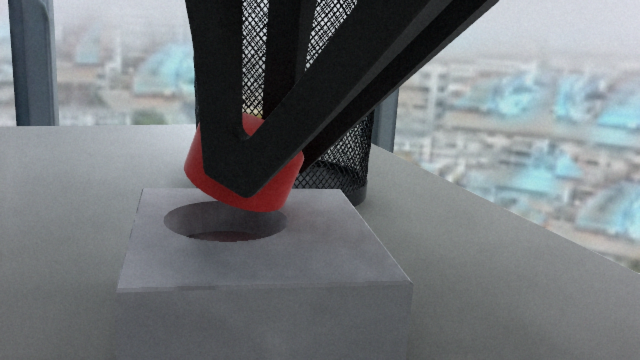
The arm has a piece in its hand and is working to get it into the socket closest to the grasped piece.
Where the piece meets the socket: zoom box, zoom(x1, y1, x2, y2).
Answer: zoom(100, 80, 360, 340)
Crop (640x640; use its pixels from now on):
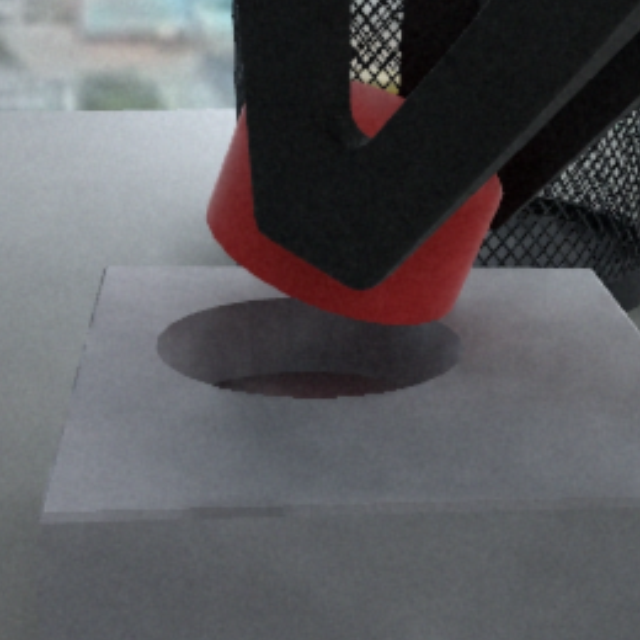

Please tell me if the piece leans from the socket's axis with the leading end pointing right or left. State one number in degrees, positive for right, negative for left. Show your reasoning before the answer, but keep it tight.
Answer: Leading end at (334, 251)
10 mm back along its center line: (364, 175)
If it were straight, that would be at (336, 166)
The difference has a component of 28.1 px right
At about 8.93 px/mm, that's 28.1 / 8.93 = 3.1 mm
Its upper end leans asin(3.1 / 10) = 18° that way, so its leading end points left
So: -18

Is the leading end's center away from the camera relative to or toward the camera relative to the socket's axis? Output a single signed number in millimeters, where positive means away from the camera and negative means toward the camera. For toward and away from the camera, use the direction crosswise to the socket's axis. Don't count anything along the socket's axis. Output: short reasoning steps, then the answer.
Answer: Leading end at (334, 251), socket at (311, 342)
Gap along the axis ≈ 8.2 mm
Pushed straight in, it lands at (332, 318)
Its miss has a component of 24.3 px away from the camera
Scale that way ≈ 2.84 px/mm
Offset = 24.3 / 2.84 = 8.6 mm
So: +8.6

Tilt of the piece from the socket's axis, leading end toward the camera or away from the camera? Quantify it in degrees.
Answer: Away, 10°

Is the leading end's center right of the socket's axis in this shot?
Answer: Yes

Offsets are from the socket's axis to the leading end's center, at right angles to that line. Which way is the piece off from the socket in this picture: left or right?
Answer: right
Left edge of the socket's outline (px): (155, 340)
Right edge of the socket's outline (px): (463, 345)
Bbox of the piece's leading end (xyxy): [205, 184, 457, 324]
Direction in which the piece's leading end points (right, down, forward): [-0.39, 0.85, 0.36]
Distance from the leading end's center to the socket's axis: 8.9 mm
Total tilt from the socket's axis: 21°
